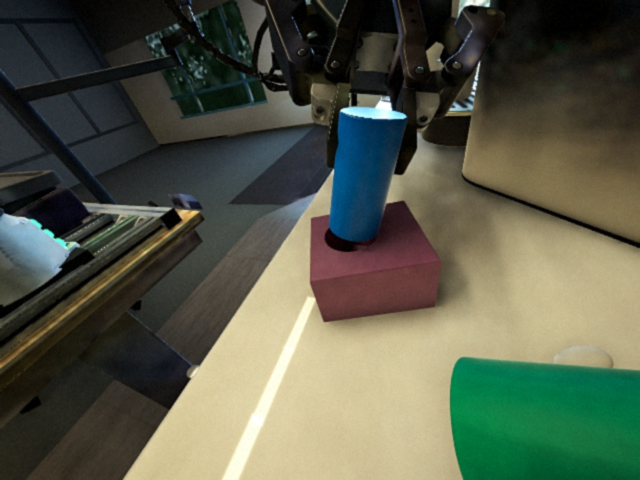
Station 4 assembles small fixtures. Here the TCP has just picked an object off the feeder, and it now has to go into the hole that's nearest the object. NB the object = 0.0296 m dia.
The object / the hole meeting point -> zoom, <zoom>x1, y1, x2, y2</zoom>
<zoom>210, 80, 460, 330</zoom>
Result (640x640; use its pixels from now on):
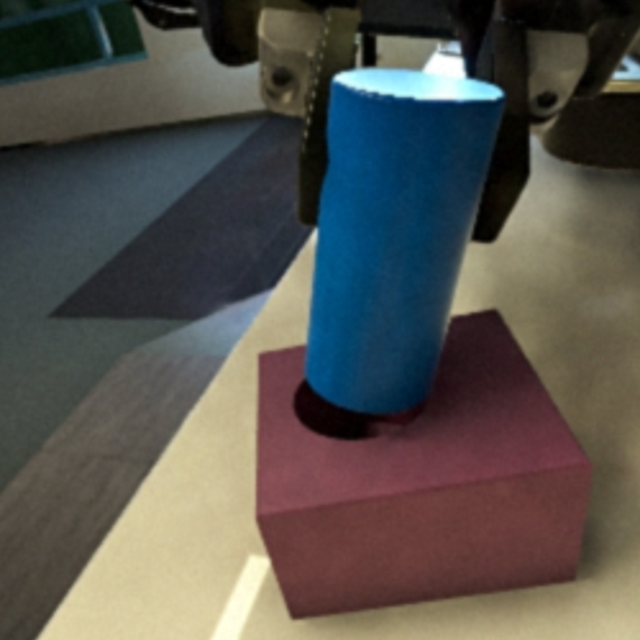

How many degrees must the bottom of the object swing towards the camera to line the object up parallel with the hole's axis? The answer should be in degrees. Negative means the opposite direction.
-1

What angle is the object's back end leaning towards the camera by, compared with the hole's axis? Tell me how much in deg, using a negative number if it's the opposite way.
-1

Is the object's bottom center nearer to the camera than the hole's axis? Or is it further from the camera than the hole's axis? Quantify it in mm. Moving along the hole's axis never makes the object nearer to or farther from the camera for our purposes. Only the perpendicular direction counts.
nearer, 2.1 mm

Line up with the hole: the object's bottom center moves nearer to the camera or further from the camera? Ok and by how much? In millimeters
further, 2.1 mm

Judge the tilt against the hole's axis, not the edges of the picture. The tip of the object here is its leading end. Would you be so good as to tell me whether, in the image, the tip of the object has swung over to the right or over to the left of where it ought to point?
It has swung 15° over to the left.

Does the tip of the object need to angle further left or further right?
Further right

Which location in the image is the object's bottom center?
(367, 376)

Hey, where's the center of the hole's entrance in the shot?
(360, 392)

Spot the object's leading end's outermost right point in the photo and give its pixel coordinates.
(431, 379)

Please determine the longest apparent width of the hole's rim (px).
139 px

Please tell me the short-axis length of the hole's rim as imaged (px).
85 px

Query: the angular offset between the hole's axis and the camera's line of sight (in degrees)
52°

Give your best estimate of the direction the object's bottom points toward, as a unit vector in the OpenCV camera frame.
[-0.06, 0.79, 0.61]

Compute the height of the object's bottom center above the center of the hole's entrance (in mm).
6.2 mm

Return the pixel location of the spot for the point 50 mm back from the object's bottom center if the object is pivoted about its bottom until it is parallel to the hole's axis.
(335, 156)

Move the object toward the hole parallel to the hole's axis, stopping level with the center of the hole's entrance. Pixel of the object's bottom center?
(370, 396)

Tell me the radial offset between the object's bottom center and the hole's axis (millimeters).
3.1 mm
